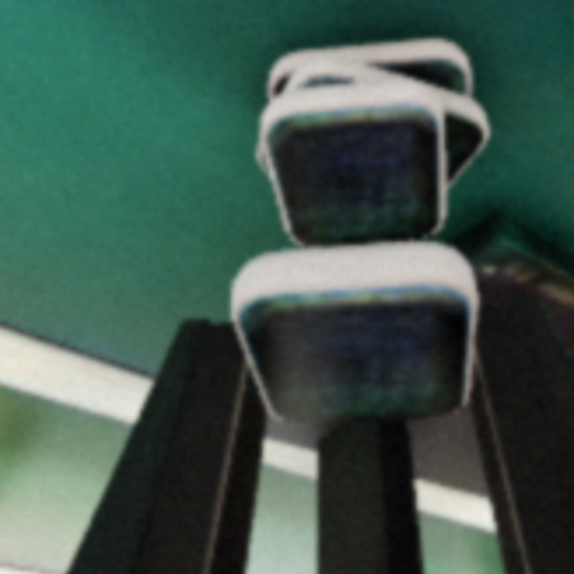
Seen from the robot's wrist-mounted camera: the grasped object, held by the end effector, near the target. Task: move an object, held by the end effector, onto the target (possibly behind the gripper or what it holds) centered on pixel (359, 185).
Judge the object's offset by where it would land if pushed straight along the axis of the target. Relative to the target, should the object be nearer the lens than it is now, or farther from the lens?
Farther
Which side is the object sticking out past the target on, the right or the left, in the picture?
left
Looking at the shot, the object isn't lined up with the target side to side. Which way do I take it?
Right
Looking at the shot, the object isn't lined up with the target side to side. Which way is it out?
Left
